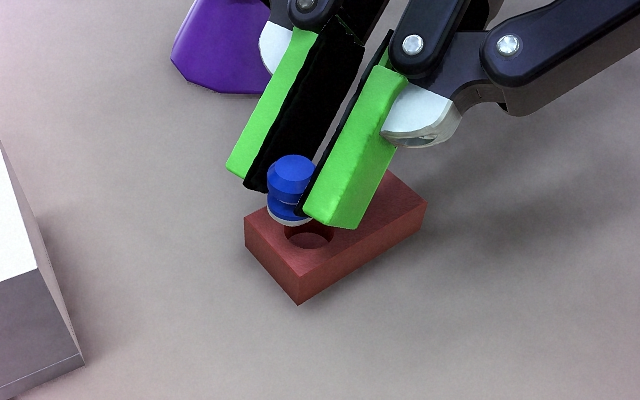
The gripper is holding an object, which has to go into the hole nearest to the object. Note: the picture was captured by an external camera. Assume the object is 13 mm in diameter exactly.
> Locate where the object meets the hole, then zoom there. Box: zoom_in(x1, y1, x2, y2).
zoom_in(190, 110, 380, 300)
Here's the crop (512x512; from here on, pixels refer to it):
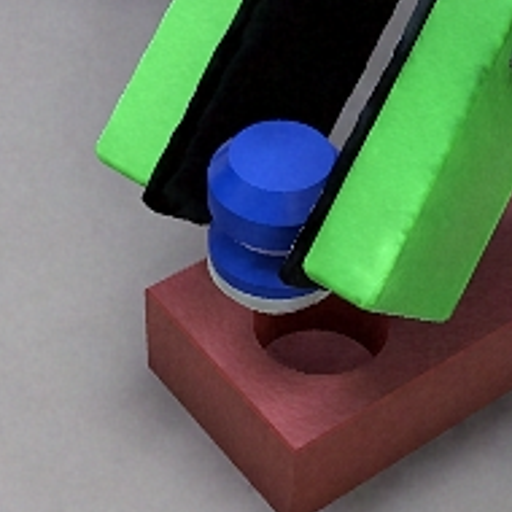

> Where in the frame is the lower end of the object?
(275, 277)

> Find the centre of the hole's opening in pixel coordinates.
(321, 321)

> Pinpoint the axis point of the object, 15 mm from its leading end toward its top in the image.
(281, 163)

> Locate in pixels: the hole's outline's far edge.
(323, 271)

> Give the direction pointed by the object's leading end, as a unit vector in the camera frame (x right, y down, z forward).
[-0.07, 0.70, 0.71]

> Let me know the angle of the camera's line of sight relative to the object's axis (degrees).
43°

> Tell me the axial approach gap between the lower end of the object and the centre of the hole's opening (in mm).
10.7 mm

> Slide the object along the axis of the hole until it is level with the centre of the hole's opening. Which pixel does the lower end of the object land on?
(272, 348)

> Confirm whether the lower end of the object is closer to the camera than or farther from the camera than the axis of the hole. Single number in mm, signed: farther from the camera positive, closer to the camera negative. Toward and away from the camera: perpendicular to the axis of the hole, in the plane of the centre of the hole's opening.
-4.0

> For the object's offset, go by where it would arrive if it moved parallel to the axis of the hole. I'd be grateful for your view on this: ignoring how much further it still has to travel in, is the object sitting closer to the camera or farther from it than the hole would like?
closer

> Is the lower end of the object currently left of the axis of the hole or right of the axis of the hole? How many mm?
left, 4.8 mm

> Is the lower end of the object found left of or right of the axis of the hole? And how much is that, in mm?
left, 4.8 mm
